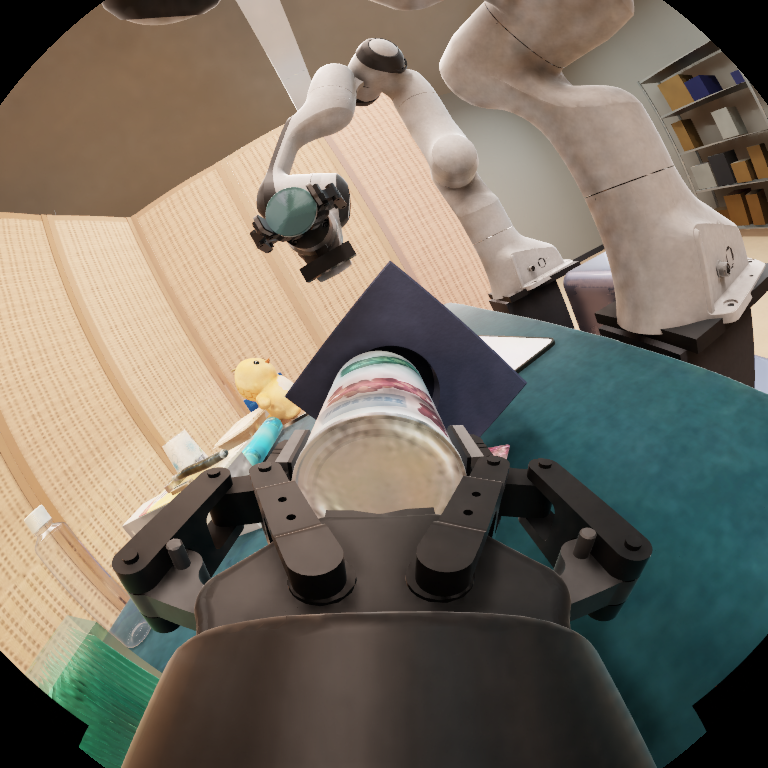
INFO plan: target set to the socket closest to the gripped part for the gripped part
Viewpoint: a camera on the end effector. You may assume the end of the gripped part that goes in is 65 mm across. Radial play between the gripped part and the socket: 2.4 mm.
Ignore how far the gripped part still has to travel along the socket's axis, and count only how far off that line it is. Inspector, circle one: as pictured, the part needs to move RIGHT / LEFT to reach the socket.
Right
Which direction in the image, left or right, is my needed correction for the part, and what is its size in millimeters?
Right, 8.2 mm
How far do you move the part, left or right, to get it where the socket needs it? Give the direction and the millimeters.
8.2 mm right
